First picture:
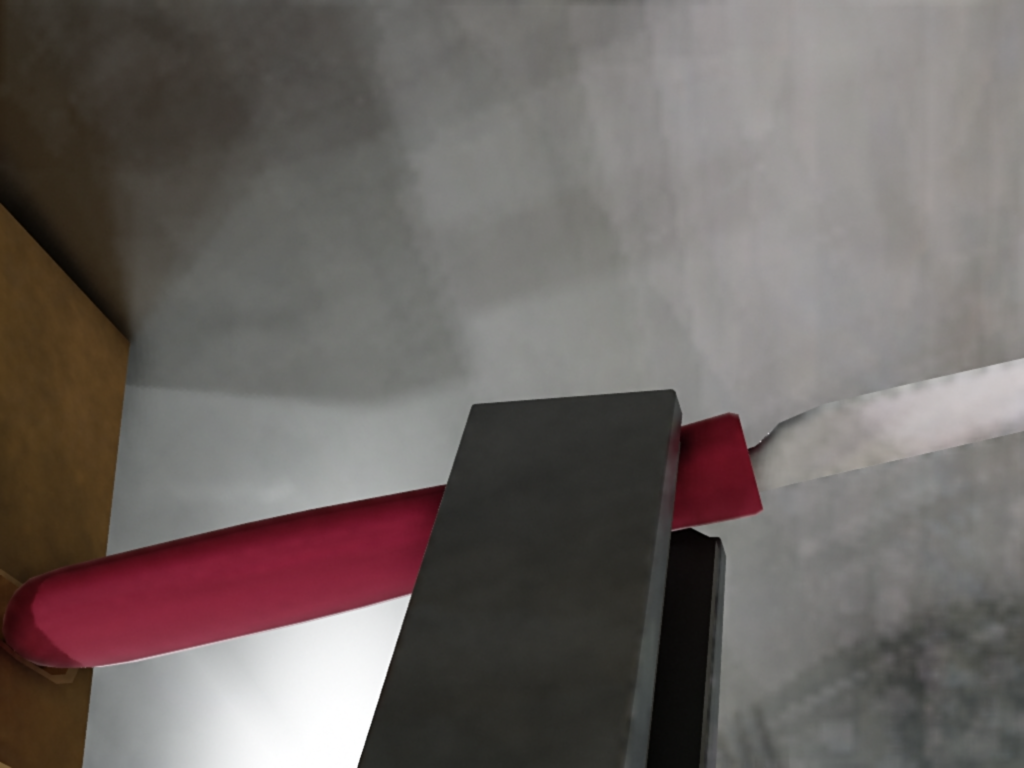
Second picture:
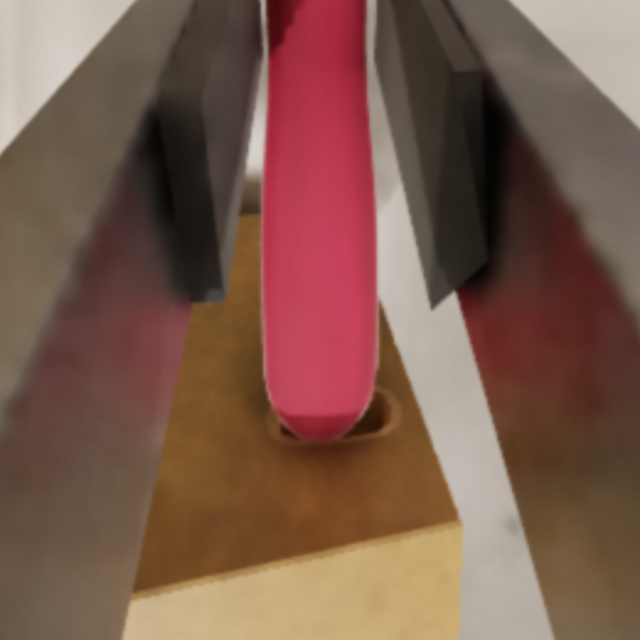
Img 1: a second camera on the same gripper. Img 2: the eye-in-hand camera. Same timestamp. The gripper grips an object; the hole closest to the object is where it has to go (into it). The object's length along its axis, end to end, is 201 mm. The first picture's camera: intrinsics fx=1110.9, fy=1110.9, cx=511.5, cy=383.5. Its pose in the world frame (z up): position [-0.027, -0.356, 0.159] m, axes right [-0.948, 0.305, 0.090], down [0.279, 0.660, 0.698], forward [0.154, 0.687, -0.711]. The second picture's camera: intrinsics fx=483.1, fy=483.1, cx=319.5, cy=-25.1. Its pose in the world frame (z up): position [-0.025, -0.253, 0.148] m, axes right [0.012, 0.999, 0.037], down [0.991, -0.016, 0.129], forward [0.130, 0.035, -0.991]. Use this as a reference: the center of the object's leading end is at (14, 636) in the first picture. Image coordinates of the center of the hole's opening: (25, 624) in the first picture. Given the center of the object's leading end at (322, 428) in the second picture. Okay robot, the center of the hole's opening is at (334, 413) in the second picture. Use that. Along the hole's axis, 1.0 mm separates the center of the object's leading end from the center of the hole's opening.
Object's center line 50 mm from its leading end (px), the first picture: (358, 556)
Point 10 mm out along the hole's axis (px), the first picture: (89, 607)
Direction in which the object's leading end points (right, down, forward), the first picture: [-0.95, 0.24, 0.19]
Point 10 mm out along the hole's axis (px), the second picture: (334, 366)
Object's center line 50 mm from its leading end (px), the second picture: (320, 182)
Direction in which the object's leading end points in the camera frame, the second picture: [0.01, 0.98, 0.18]
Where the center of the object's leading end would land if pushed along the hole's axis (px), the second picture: (322, 433)
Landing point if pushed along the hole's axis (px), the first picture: (8, 637)

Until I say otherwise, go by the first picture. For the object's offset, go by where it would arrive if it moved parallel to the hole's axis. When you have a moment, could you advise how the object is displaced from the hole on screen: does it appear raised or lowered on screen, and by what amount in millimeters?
Lowered, 1.1 mm

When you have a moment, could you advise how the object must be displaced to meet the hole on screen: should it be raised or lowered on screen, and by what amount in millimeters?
Raised, 1.1 mm

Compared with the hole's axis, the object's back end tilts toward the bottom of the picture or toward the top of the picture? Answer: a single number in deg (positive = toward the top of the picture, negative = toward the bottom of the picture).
-2

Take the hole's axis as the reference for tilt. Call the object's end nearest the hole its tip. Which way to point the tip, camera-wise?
Toward the camera.

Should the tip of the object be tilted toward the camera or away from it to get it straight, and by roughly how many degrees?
Toward the camera, 2°

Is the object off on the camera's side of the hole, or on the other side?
the camera's side

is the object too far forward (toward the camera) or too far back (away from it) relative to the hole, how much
too far forward, 4.2 mm

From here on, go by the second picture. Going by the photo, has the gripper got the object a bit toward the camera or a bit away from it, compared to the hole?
A bit toward the camera, 3.7 mm.

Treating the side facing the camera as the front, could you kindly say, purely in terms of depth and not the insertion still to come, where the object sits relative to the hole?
In front of it

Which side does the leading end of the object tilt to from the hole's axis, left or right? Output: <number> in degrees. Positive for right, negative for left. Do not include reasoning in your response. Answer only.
0
